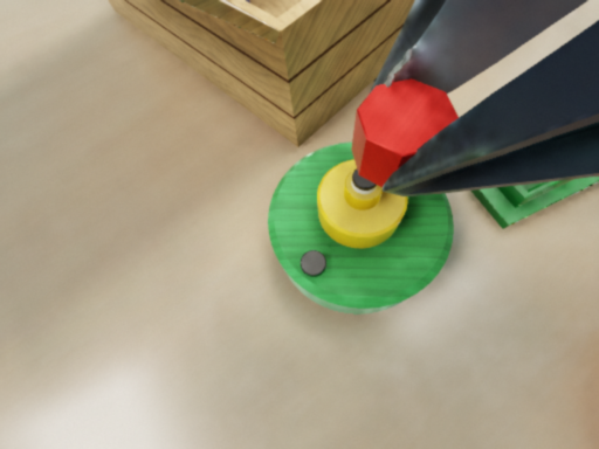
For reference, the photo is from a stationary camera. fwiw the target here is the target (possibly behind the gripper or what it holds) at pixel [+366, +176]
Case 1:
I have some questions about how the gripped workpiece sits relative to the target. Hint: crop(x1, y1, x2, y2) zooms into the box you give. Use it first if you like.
crop(300, 80, 440, 220)
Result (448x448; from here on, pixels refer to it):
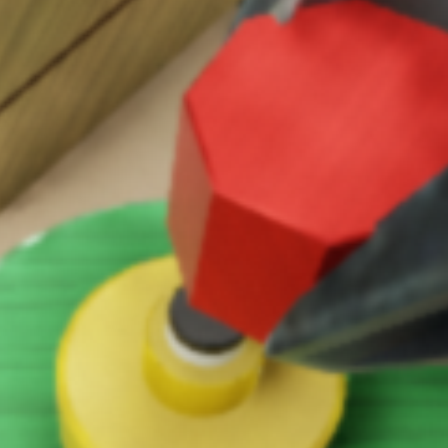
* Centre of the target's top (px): (212, 309)
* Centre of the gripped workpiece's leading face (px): (296, 243)
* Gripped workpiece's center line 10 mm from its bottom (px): (327, 159)
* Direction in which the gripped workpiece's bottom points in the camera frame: [0.09, 0.38, 0.92]
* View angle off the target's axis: 33 degrees
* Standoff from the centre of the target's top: 10.3 mm
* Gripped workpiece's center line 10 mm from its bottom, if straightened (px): (326, 158)
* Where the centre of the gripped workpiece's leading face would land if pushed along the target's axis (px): (273, 312)
